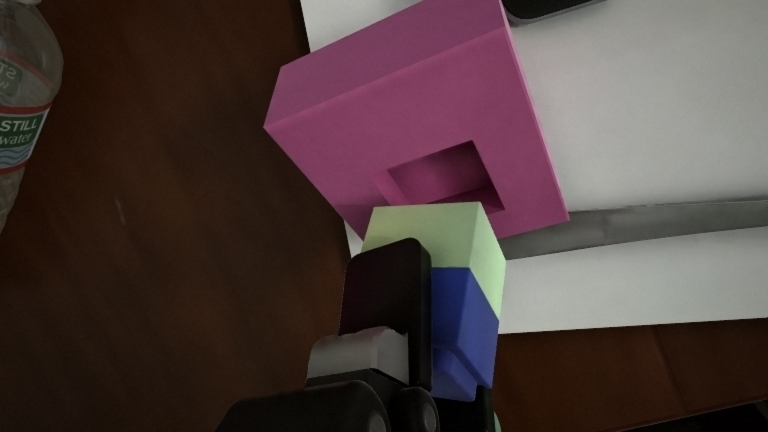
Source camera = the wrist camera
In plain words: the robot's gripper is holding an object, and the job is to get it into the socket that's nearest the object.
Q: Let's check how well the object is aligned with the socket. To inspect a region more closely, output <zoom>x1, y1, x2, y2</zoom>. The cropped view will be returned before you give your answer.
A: <zoom>270, 60, 540, 330</zoom>
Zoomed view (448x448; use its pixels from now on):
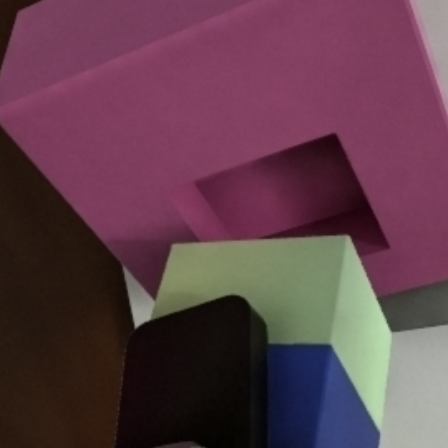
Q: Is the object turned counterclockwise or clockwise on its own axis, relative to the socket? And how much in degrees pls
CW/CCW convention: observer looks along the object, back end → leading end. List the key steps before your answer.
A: Across its leading end, its midline runs from (206, 291) to (372, 287)
Matched to the socket, that would run from (208, 294) to (371, 284)
So it's rolled about 4° clockwise
=> clockwise, 4°
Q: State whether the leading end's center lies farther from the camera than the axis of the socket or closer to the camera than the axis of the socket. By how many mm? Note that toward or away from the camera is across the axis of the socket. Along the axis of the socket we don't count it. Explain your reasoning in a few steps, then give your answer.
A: Leading end at (285, 289), socket at (280, 220)
Gap along the axis ≈ 14.1 mm
Pushed straight in, it lands at (281, 231)
Its miss has a component of 10.7 px farther from the camera
Scale that way ≈ 3.54 px/mm
Offset = 10.7 / 3.54 = 3.0 mm
=> farther, 3.0 mm
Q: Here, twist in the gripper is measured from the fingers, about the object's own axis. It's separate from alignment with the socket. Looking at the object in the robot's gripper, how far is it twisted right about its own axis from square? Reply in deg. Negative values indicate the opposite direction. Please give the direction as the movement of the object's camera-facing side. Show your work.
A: Across its leading end, its midline runs from (206, 291) to (372, 287)
Square in the fingers, that would run from (210, 296) to (369, 281)
So it's rolled about 7° right
=> +7
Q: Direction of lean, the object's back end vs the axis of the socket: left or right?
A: left
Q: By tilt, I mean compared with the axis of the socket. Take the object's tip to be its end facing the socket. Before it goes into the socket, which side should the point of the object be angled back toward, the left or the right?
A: It should be angled back toward the left.
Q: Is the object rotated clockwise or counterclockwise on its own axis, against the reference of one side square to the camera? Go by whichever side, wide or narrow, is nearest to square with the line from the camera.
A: counterclockwise
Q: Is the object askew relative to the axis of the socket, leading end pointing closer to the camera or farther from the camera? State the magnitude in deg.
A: closer, 7°
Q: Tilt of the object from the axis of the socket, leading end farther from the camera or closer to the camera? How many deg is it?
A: closer, 7°
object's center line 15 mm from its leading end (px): (270, 364)
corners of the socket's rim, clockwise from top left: (163, 191), (335, 132), (390, 248), (237, 291)
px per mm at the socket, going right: 5.3
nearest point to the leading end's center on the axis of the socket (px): (284, 279)
